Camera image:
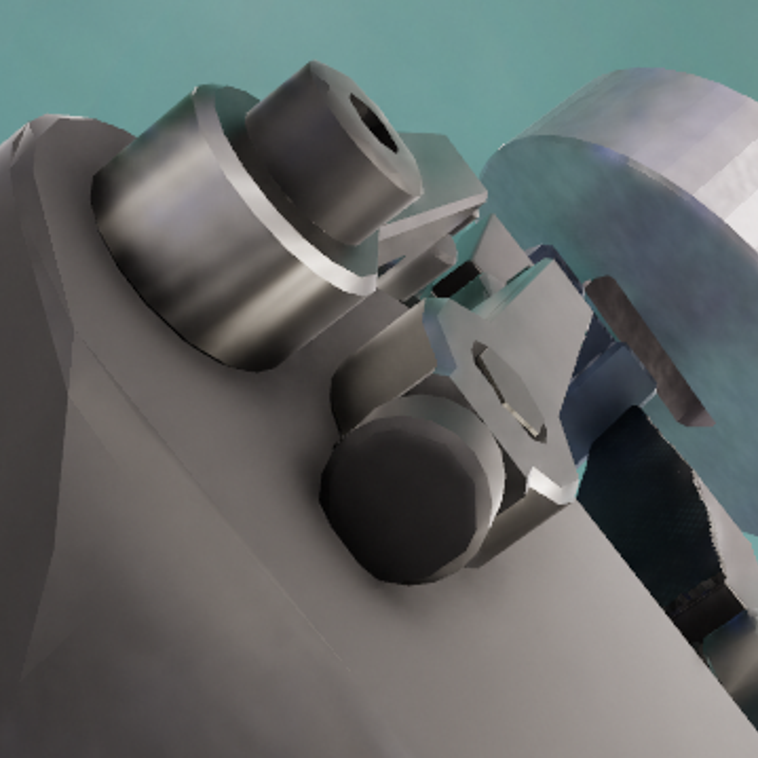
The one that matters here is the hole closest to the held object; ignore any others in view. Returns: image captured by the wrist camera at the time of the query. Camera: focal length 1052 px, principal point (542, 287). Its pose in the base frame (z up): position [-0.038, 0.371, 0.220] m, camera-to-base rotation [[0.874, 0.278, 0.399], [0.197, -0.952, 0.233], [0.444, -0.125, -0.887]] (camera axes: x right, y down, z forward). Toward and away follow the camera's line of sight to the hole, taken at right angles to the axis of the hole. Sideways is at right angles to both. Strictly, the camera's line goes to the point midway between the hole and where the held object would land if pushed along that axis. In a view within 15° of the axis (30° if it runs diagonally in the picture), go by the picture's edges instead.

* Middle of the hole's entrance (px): (647, 353)
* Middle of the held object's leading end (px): (595, 316)
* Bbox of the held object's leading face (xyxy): [528, 238, 664, 388]
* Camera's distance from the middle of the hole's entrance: 17.1 cm
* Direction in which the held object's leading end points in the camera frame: [0.72, -0.62, 0.31]
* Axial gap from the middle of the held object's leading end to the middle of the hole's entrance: 0.40 cm
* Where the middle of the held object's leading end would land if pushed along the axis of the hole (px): (612, 301)

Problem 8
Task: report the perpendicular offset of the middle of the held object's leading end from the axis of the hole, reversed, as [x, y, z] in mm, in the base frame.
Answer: [8.3, -6.4, -0.4]

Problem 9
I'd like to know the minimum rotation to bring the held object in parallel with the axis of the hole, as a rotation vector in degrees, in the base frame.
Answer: [-5, 4, -2]

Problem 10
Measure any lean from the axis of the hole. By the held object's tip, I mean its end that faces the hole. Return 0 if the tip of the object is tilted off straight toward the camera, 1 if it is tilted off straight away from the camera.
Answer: 0

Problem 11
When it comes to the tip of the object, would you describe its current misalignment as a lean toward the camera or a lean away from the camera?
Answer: Toward

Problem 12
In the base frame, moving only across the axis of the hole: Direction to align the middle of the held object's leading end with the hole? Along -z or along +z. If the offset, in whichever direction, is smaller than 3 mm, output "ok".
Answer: ok
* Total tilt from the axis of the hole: 7 degrees
